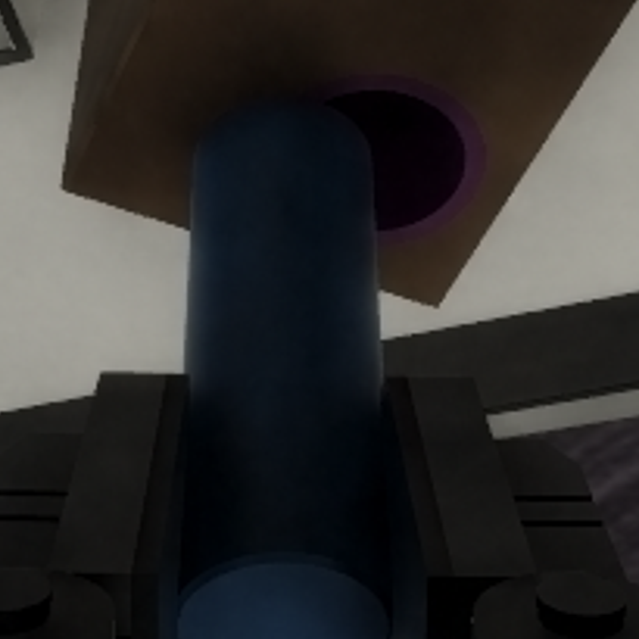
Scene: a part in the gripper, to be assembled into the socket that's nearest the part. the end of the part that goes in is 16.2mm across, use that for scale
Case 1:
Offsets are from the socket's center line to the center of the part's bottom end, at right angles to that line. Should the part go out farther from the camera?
Yes
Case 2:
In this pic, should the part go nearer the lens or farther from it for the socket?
Farther
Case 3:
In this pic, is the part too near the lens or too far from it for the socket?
Too near
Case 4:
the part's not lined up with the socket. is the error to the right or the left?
to the left
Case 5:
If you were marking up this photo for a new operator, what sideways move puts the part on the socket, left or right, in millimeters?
Right, 8.2 mm
